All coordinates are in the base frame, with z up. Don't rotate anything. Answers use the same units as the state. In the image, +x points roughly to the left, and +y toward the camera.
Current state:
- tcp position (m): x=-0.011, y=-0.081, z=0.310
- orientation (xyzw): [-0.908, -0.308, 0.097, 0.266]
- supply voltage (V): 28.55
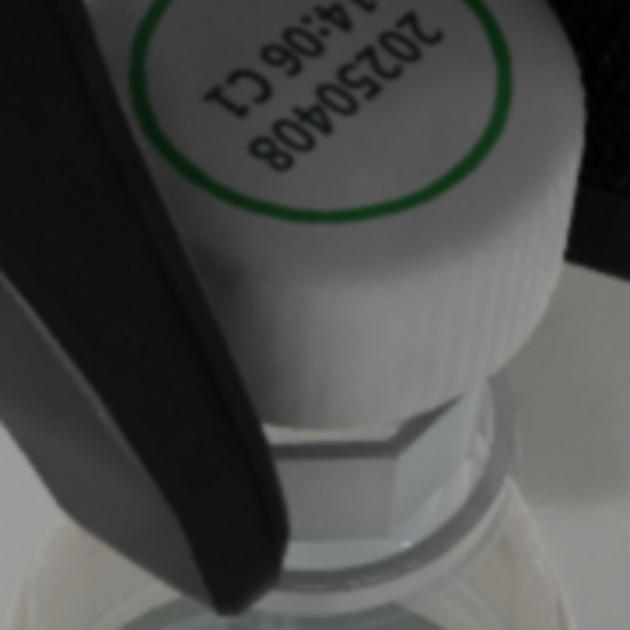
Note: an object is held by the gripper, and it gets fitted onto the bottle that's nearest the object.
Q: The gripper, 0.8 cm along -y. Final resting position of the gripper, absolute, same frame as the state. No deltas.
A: x=-0.011, y=-0.089, z=0.310

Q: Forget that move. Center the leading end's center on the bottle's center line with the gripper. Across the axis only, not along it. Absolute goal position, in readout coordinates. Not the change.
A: x=-0.011, y=-0.085, z=0.310
